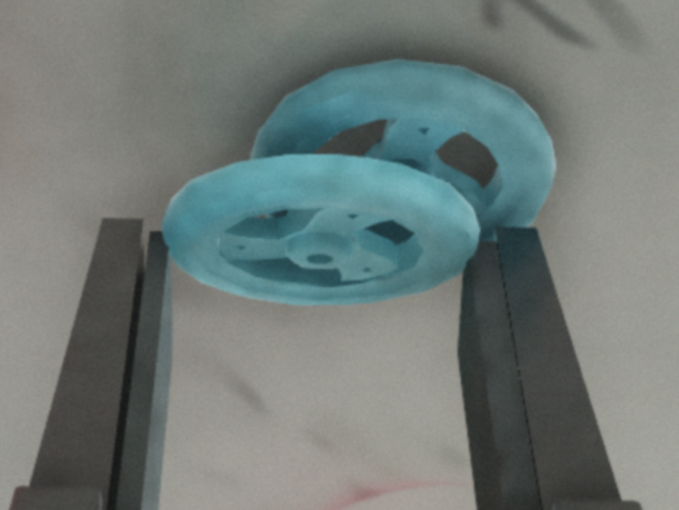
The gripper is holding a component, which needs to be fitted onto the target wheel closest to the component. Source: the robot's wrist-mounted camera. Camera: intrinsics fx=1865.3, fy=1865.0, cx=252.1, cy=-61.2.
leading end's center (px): (320,210)
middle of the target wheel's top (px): (401,189)
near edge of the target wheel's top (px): (403,90)
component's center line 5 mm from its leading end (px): (319,258)
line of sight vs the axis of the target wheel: 52.1°
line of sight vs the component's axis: 66.8°
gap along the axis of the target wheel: 0.45 cm
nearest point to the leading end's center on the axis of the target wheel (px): (402,226)
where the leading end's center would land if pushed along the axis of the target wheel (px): (320,174)
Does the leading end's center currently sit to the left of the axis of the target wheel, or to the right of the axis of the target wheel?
left
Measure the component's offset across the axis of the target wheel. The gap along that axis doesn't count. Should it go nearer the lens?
No
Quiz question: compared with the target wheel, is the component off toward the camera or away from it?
Toward it
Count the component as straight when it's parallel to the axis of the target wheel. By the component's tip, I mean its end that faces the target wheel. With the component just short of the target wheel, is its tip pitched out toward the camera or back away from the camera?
Out toward the camera
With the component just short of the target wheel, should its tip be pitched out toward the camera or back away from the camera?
Back away from the camera
